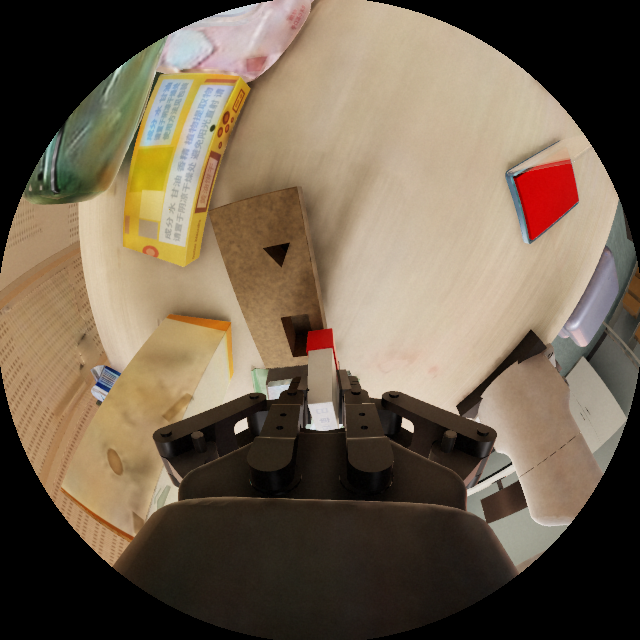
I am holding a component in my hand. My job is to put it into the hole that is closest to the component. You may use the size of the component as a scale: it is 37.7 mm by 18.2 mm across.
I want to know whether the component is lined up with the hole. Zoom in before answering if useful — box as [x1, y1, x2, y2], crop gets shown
[230, 290, 430, 490]
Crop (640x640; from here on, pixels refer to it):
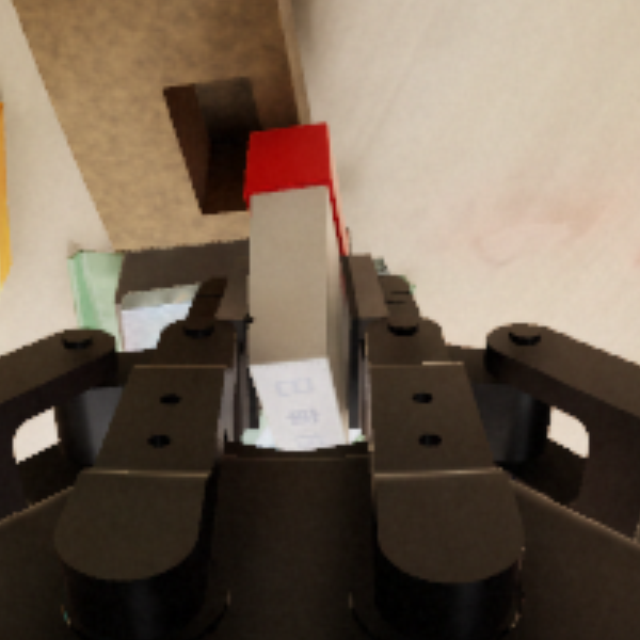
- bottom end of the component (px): [301, 191]
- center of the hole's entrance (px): [223, 151]
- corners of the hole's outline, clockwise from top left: [161, 88], [249, 75], [279, 206], [201, 215]
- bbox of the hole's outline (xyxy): [161, 75, 279, 215]
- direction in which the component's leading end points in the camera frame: [0.01, -0.50, 0.86]
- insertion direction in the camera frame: [0.00, -0.56, 0.83]
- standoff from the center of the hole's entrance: 3.7 mm
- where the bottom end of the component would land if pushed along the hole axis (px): [301, 181]
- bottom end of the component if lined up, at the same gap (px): [222, 161]

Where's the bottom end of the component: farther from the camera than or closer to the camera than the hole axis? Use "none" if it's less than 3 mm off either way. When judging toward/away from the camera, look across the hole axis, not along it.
farther

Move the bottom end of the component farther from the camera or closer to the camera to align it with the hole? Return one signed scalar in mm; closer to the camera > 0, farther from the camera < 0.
8.5

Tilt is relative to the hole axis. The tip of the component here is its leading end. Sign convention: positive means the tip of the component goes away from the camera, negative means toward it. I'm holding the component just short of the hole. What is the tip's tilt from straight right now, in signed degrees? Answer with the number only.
4

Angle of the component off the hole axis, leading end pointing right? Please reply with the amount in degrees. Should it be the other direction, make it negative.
1

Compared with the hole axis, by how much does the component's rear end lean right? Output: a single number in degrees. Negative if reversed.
-1

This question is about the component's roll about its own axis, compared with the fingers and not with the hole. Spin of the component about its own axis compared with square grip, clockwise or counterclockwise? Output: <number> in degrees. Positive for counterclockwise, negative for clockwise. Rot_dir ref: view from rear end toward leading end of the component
8

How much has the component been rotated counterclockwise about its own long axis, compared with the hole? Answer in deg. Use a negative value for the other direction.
1
